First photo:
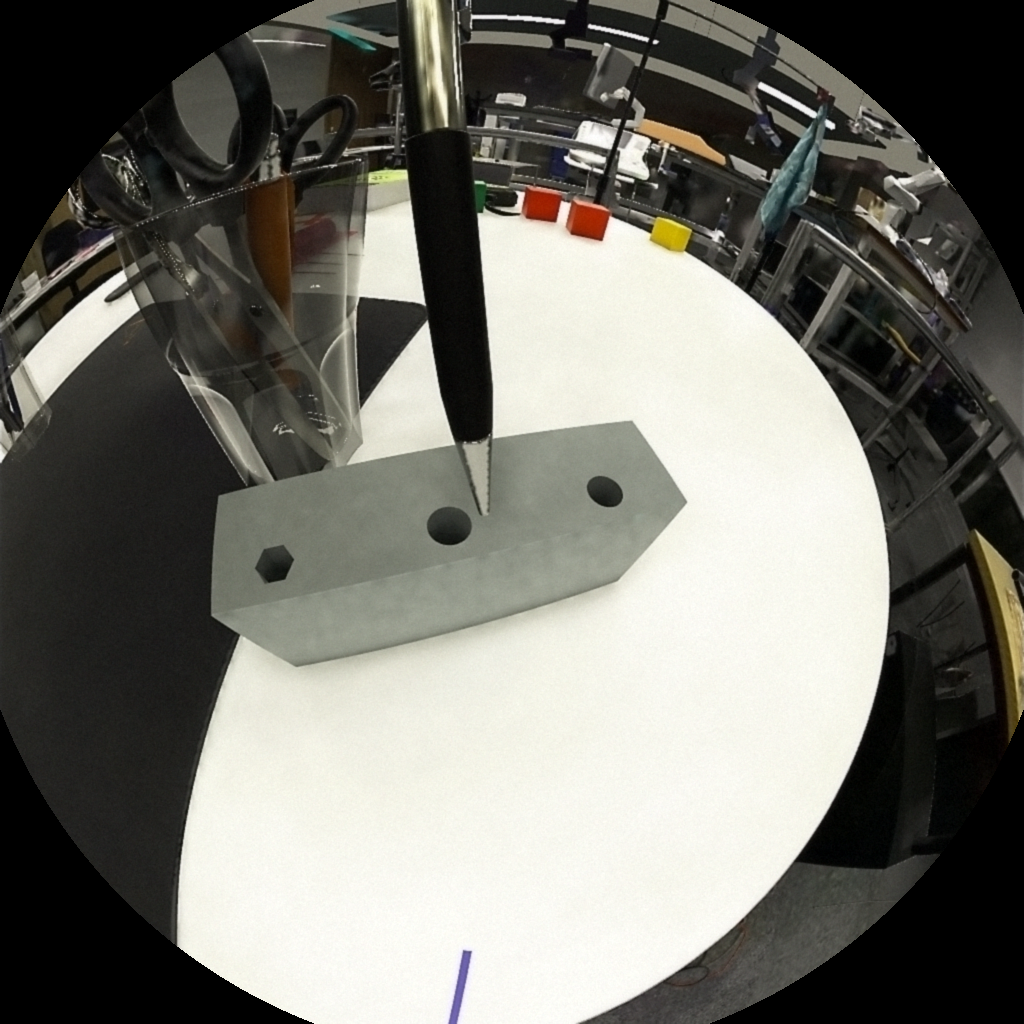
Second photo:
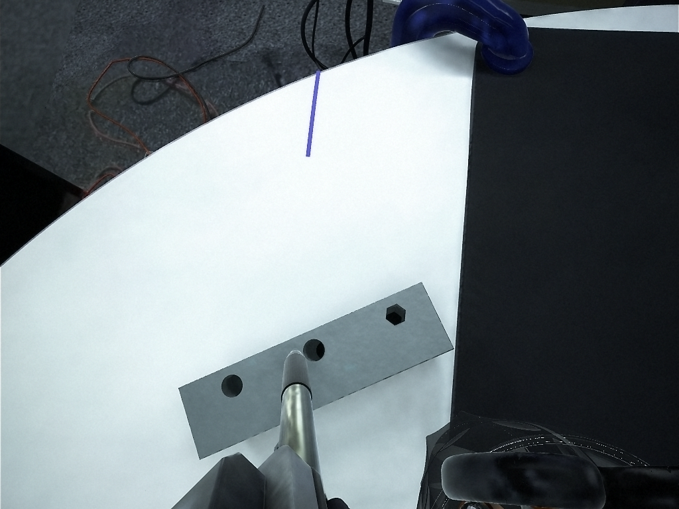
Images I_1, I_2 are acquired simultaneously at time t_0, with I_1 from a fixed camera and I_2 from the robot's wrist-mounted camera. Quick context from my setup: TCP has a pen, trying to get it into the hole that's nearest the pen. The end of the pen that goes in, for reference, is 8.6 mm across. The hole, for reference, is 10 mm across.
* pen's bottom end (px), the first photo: (484, 512)
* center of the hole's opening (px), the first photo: (449, 525)
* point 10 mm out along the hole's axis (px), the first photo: (449, 499)
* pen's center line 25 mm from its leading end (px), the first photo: (468, 406)
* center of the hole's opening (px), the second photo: (313, 350)
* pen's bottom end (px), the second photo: (295, 350)
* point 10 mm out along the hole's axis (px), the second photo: (310, 350)
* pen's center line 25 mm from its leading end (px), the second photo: (295, 363)
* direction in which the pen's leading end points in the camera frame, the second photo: [-0.11, 0.04, 0.99]
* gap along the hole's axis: 7 mm
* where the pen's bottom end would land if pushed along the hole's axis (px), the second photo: (298, 350)
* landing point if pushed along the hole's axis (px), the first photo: (481, 529)

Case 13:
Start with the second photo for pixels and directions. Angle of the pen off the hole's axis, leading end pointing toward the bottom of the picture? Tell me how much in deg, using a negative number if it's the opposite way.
-11

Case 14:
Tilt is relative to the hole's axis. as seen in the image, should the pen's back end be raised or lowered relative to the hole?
it should be raised.

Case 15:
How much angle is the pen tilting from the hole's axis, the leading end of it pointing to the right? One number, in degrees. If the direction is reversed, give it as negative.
-12

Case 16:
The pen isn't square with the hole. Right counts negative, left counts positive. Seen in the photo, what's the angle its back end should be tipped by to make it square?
12°

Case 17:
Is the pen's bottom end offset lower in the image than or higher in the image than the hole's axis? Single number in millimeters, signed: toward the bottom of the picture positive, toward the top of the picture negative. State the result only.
0

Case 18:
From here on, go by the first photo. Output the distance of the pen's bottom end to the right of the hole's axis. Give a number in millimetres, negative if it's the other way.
7

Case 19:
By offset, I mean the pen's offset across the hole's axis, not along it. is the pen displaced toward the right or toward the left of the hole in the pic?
toward the right
